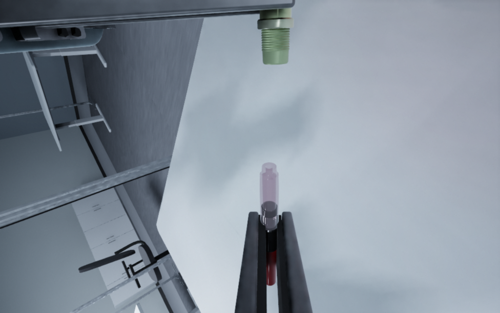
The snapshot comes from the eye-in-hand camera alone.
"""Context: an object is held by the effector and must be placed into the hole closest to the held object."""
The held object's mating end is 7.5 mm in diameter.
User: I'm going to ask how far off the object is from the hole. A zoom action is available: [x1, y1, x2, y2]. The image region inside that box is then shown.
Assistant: [130, 0, 400, 270]
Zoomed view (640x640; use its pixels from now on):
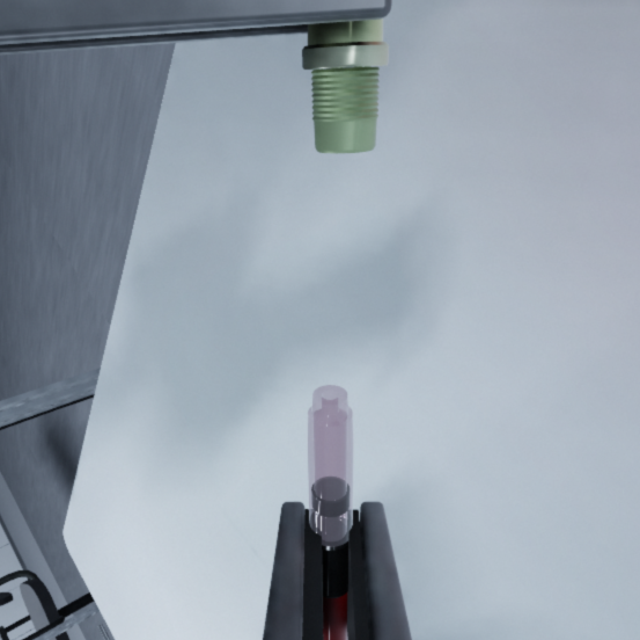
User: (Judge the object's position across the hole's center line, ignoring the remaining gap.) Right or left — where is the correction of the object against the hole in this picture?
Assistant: Right
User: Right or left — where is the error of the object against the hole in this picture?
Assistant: Left
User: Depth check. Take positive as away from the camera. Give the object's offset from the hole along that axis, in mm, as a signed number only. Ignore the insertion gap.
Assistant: -6.8
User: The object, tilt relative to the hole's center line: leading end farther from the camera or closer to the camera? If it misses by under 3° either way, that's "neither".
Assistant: closer
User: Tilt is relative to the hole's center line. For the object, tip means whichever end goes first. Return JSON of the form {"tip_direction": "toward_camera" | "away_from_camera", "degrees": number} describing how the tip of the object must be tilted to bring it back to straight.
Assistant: {"tip_direction": "away_from_camera", "degrees": 6}
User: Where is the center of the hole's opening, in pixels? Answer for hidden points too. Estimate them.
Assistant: (345, 150)
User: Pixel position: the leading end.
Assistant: (330, 394)
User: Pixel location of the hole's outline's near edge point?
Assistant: (345, 153)
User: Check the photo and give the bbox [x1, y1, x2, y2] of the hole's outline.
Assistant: [319, 147, 371, 153]
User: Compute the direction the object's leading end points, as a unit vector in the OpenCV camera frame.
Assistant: [-0.05, -0.84, -0.53]
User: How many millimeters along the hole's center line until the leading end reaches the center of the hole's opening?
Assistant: 34.9 mm
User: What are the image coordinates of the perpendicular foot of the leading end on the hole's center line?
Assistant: (345, 375)
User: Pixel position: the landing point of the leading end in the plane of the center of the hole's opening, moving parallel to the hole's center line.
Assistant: (327, 156)
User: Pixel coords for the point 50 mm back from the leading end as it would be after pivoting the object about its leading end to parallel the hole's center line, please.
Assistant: (333, 627)
